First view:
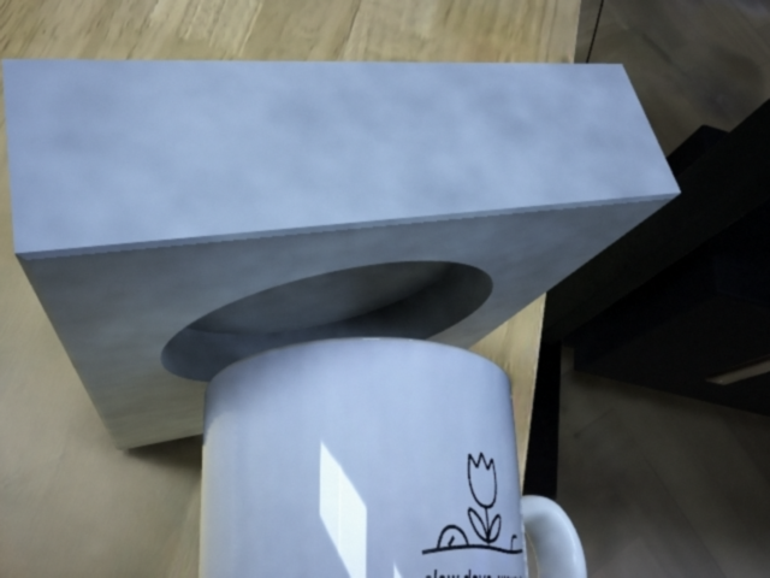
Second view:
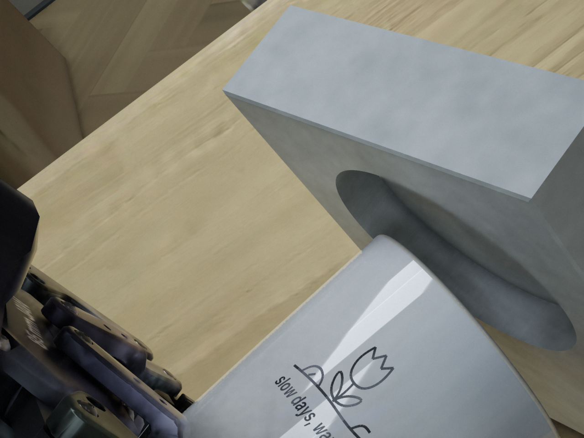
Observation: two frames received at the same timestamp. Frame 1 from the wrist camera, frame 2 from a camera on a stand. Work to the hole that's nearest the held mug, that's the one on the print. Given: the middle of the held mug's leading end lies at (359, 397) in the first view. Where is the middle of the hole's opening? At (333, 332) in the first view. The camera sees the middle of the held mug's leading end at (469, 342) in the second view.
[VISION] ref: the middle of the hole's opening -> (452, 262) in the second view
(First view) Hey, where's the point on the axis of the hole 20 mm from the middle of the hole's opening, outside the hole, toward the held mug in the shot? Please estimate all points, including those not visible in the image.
(351, 406)
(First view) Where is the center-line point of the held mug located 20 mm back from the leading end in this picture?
(361, 468)
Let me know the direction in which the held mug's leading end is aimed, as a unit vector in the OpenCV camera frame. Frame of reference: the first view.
[-0.05, -0.87, 0.49]
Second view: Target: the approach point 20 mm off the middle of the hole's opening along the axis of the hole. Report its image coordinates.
(413, 315)
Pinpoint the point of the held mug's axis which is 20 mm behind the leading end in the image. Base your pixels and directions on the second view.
(418, 384)
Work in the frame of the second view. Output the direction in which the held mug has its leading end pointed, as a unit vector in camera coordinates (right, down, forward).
[0.78, -0.62, 0.09]
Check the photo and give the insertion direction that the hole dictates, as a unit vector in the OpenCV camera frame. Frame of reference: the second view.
[0.60, -0.77, 0.21]
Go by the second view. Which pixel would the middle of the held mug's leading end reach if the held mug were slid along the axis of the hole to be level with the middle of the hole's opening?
(497, 303)
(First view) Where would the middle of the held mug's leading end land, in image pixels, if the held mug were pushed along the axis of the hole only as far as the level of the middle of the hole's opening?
(347, 347)
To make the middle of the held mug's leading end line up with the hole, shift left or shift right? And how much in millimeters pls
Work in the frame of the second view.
18 mm left
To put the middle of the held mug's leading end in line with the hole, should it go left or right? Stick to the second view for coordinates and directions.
left
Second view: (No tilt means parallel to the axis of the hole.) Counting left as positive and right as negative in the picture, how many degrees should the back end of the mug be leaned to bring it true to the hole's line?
-14°
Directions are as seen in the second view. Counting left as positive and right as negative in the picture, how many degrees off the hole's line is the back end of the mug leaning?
14°
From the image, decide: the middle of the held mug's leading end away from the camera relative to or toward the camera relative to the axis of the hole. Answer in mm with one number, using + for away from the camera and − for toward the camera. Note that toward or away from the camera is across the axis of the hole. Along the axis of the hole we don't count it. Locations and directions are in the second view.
8
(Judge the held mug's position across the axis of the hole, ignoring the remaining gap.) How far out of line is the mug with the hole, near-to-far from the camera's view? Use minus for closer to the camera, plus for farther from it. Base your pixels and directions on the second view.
+8 mm
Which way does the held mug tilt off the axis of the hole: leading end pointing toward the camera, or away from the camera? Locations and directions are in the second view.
toward
